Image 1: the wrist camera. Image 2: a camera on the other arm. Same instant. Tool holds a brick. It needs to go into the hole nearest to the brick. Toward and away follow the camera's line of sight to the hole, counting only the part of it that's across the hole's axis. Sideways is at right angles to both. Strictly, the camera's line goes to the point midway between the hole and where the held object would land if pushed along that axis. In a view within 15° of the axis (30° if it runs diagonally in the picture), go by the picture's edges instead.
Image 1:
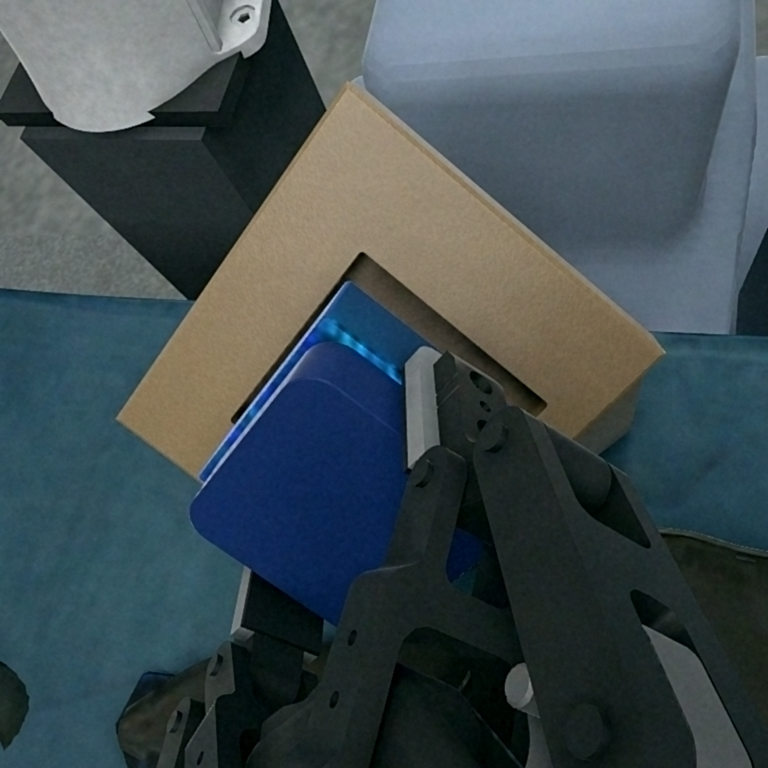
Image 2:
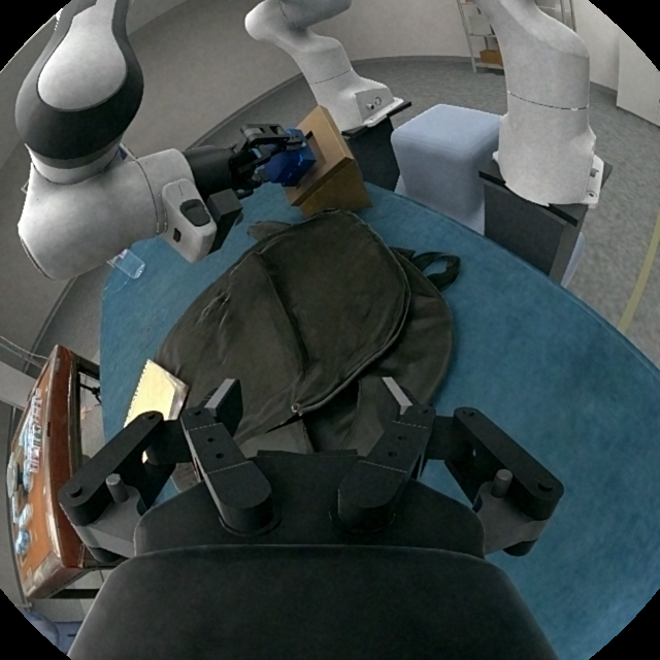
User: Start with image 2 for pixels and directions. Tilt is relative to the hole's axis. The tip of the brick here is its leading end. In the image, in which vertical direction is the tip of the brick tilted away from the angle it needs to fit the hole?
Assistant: Up
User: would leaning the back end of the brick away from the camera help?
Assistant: no
